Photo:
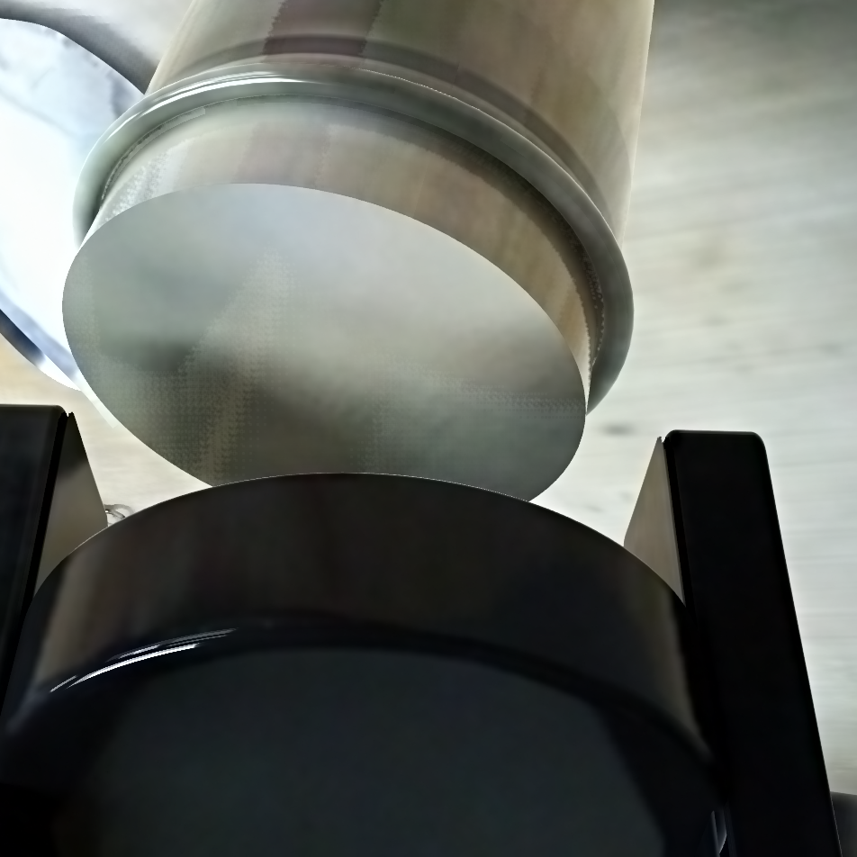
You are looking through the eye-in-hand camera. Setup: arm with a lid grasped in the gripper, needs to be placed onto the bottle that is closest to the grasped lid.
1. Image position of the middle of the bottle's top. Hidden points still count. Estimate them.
[316, 382]
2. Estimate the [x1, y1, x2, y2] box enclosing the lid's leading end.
[21, 469, 703, 839]
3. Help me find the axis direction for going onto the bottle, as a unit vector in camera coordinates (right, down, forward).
[0.23, -0.72, 0.66]
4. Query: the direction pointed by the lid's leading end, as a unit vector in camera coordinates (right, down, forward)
[0.04, -0.67, 0.74]
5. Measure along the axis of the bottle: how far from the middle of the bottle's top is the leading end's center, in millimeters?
23.0 mm
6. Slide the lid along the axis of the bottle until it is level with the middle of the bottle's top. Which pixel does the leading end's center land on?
[420, 437]
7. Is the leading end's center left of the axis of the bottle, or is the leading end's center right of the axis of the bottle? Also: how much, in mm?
9.7 mm right
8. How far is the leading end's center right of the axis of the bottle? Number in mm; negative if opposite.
9.7
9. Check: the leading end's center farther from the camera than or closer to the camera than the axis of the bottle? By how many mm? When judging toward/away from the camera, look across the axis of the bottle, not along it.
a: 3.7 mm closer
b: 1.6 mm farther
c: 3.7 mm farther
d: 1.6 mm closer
c
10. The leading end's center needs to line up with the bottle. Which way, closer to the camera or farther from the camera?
Closer
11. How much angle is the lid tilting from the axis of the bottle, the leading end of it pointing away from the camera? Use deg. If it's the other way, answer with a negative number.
8
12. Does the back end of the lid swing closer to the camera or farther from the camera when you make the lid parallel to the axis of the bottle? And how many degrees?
8° farther
